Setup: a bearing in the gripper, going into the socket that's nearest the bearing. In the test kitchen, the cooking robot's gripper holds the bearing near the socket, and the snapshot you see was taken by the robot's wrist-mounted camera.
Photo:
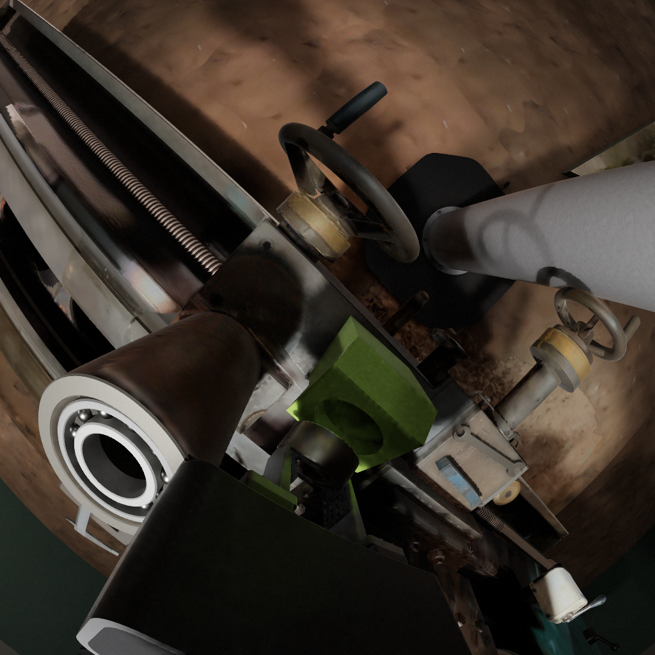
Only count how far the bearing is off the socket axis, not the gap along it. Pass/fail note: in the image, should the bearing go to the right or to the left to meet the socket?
To the right
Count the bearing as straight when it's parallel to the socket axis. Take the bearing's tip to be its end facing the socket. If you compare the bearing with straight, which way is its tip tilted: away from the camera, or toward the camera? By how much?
Toward the camera, 10 degrees
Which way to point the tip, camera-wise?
Away from the camera.
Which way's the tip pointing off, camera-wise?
Toward the camera.
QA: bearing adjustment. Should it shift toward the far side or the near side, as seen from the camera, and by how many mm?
Far side, 3.6 mm
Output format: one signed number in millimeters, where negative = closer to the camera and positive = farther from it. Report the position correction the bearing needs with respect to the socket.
3.6
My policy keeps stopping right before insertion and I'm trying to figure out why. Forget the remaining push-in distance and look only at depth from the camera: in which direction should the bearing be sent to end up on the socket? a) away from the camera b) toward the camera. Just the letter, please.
a
